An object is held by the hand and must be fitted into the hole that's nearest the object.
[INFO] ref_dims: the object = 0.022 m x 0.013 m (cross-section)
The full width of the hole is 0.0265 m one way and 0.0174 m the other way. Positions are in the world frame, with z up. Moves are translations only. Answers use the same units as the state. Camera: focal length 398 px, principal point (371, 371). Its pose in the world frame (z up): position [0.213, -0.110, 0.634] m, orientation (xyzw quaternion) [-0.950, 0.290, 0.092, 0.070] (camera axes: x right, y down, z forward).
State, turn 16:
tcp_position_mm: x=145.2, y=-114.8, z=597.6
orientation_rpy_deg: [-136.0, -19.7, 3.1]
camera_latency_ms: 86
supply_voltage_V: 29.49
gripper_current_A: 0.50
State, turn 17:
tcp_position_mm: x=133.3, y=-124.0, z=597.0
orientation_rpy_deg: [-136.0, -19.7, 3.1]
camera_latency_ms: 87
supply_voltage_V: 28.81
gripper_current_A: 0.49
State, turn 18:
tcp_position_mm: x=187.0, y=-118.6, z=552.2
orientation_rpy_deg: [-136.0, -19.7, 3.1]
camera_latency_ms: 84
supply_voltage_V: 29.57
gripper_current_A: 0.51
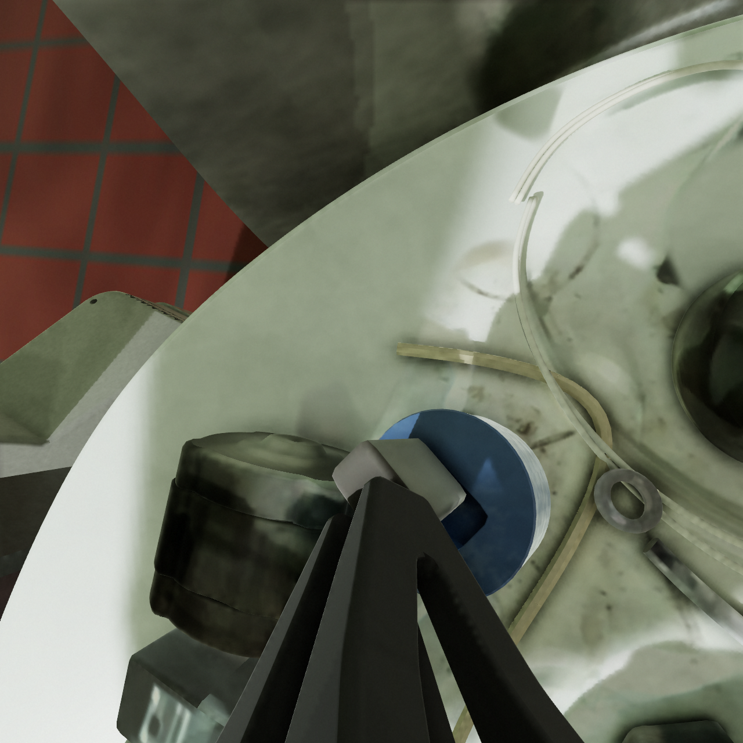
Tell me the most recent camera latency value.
84 ms
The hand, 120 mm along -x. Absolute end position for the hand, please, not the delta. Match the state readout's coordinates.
x=67.0, y=-118.6, z=552.2
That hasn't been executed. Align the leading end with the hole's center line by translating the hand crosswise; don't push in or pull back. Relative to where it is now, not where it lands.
x=-1.7, y=-6.1, z=1.4
